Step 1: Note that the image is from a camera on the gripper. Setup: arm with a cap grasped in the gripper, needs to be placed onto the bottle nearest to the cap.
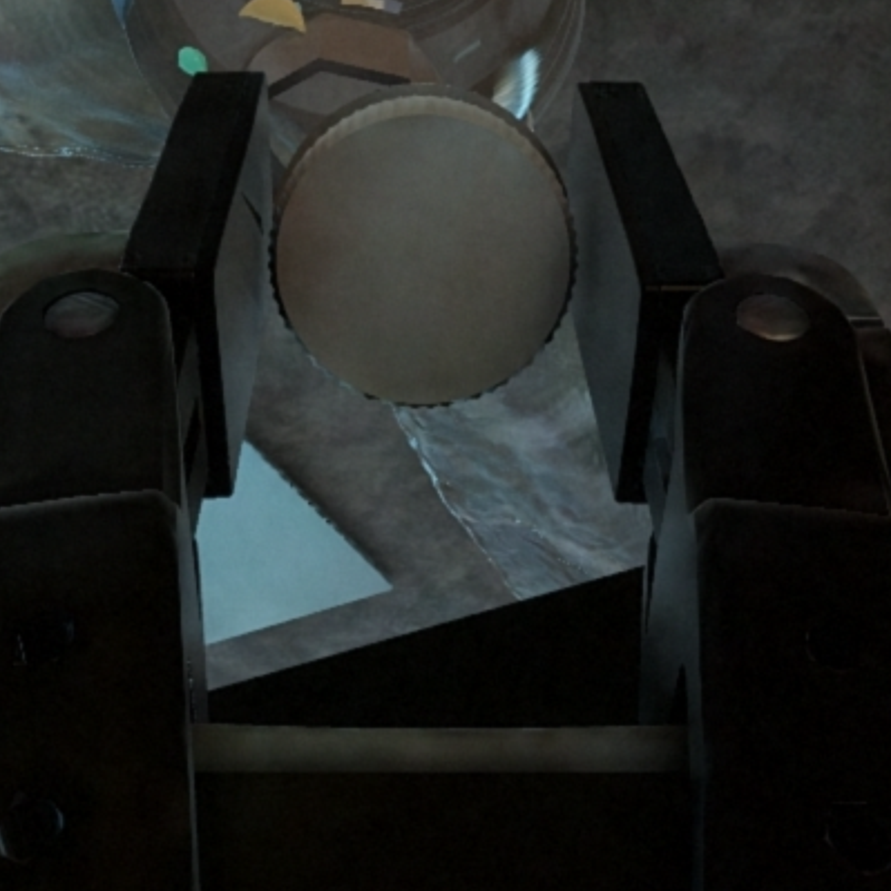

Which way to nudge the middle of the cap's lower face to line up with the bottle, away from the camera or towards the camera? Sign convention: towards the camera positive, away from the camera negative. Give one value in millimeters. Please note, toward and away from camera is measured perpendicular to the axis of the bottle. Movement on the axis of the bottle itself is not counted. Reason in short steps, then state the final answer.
Leading end at x=421, y=231, bottle at x=339, y=161
Gap along the axis ≈ 7.9 mm
Pushed straight on, it lands at x=421, y=192
Its miss has a component of 27.7 px away from the camera
Scale that way ≈ 8.02 px/mm
Offset = 27.7 / 8.02 = 3.5 mm
=> 3.5
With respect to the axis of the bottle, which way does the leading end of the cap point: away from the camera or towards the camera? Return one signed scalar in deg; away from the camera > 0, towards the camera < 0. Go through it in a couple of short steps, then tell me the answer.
If it were straight, the cap would be seen about 33° from end-on
It's seen about 10° from end-on
Its back end leans 33 - 10 = 23° towards the camera, so its leading end points away from the camera
=> 23
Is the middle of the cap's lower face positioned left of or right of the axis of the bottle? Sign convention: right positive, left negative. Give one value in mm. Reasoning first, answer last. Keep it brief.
Leading end at x=421, y=231, bottle at x=339, y=161
Gap along the axis ≈ 7.9 mm
Pushed straight on, it lands at x=421, y=192
Its miss has a component of 82.3 px right
Scale that way ≈ 9.32 px/mm
Offset = 82.3 / 9.32 = 8.8 mm
=> 8.8
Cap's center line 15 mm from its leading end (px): x=423, y=259
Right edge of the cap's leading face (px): x=570, y=236
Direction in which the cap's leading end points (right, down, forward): [-0.02, -0.11, 0.99]
